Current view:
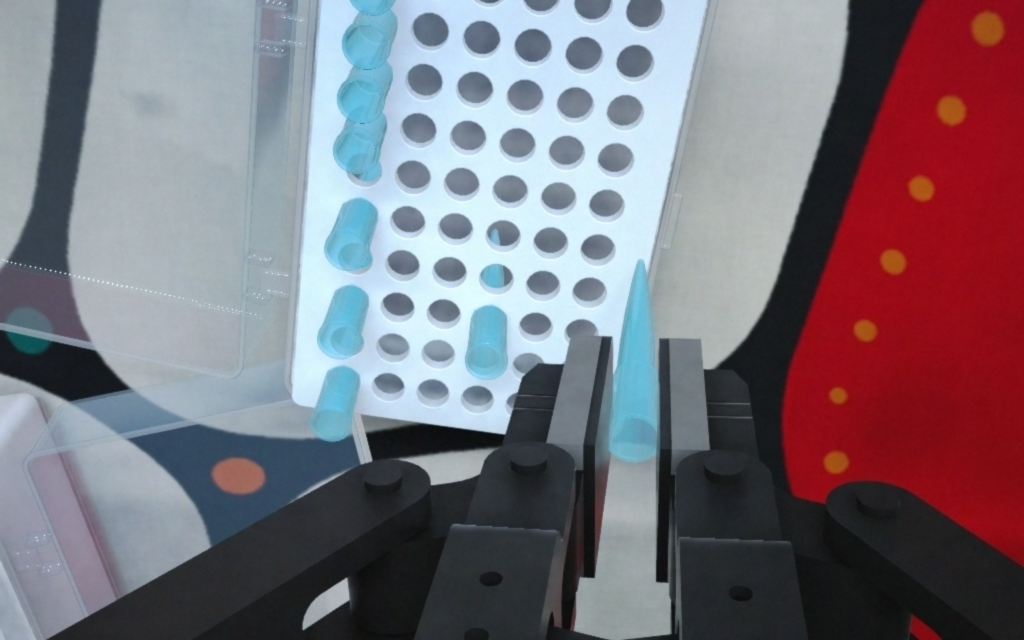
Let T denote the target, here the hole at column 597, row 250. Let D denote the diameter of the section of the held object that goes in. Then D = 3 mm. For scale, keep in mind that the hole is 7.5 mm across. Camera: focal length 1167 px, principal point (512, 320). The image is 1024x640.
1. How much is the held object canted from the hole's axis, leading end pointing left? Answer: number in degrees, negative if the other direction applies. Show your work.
Leading end at (640, 262)
50 mm back along its center line: (635, 375)
If it were straight, that would be at (662, 375)
The difference has a component of 26.3 px left
At about 5.69 px/mm, that's 26.3 / 5.69 = 4.6 mm
Its back end leans asin(4.6 / 50) = 5° that way, so its leading end points right
Answer: -5
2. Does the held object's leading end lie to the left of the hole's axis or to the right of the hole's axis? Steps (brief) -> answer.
Leading end at (640, 262), hole at (597, 250)
Gap along the axis ≈ 7.3 mm
Pushed straight in, it lands at (638, 248)
Its miss has a component of 40.3 px right
Scale that way ≈ 4.55 px/mm
Offset = 40.3 / 4.55 = 8.9 mm
Answer: right
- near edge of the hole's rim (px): (595, 235)
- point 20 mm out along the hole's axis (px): (602, 289)
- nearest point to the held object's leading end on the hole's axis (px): (599, 264)
